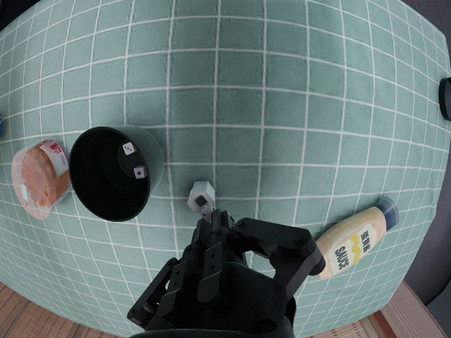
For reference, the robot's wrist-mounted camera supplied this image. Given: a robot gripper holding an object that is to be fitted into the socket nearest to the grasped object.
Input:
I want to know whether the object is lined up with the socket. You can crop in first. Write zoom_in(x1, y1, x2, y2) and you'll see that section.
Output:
zoom_in(170, 170, 270, 270)
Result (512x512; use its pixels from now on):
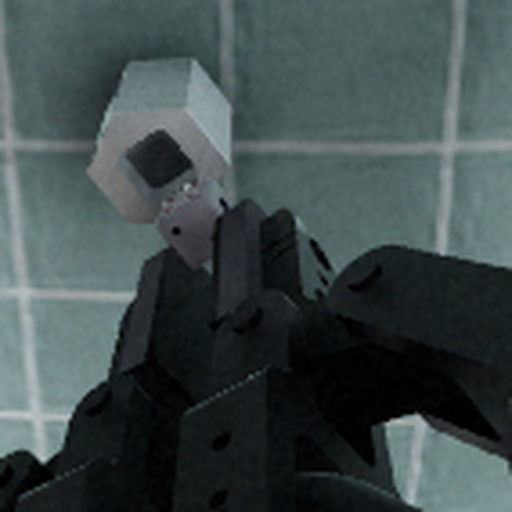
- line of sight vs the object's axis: 24 deg
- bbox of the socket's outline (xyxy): [110, 126, 203, 208]
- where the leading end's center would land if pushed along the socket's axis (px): [203, 204]
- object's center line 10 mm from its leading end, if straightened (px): [200, 236]
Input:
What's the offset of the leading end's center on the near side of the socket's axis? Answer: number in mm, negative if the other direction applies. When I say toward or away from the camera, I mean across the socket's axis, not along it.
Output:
-6.2
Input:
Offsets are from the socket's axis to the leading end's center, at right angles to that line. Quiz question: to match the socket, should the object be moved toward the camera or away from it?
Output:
Toward it
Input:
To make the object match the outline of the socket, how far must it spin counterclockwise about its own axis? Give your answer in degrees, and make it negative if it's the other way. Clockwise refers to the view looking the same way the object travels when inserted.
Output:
+1
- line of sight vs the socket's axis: 26 deg
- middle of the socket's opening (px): [156, 168]
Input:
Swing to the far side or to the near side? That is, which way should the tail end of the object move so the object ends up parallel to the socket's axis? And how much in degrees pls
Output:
far side, 5 deg
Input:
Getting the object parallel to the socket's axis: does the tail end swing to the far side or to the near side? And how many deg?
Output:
far side, 5 deg
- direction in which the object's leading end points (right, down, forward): [0.03, -0.19, 0.98]
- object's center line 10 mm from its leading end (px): [196, 232]
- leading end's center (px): [202, 210]
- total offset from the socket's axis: 11.3 mm
